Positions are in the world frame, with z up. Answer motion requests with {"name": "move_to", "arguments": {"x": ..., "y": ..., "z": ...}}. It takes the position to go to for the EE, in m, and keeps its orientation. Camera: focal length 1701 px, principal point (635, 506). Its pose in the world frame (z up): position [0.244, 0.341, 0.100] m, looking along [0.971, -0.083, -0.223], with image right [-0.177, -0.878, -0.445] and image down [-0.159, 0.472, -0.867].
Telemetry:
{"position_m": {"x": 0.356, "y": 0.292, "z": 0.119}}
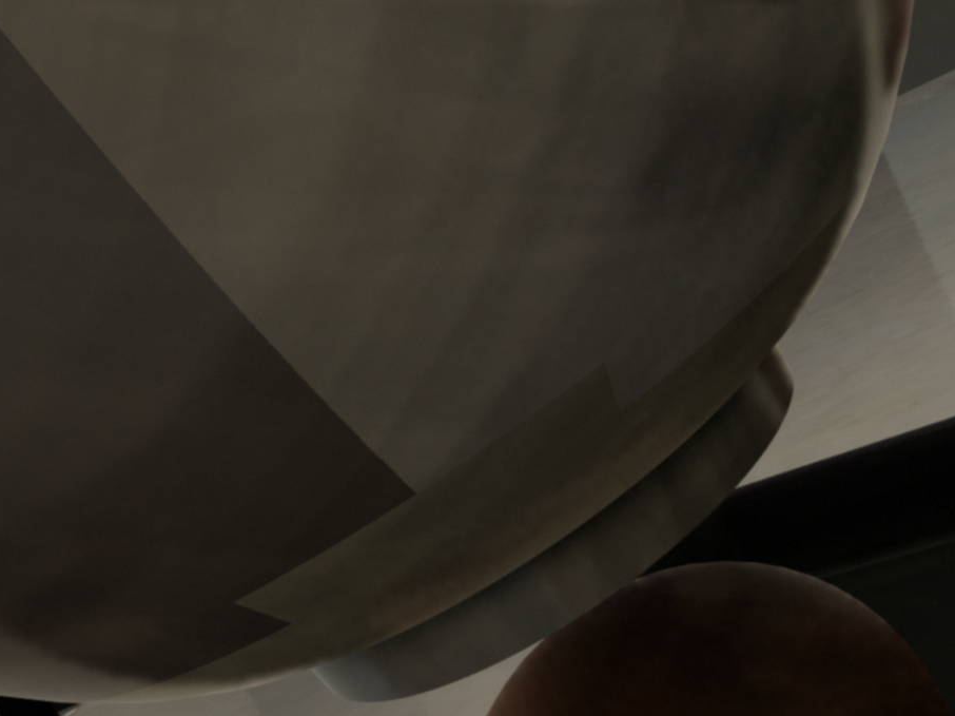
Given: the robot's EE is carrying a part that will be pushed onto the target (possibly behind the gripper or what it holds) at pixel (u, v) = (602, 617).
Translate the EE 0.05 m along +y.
{"name": "move_to", "arguments": {"x": 0.356, "y": 0.342, "z": 0.119}}

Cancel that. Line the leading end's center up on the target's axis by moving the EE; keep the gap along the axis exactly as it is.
{"name": "move_to", "arguments": {"x": 0.357, "y": 0.292, "z": 0.119}}
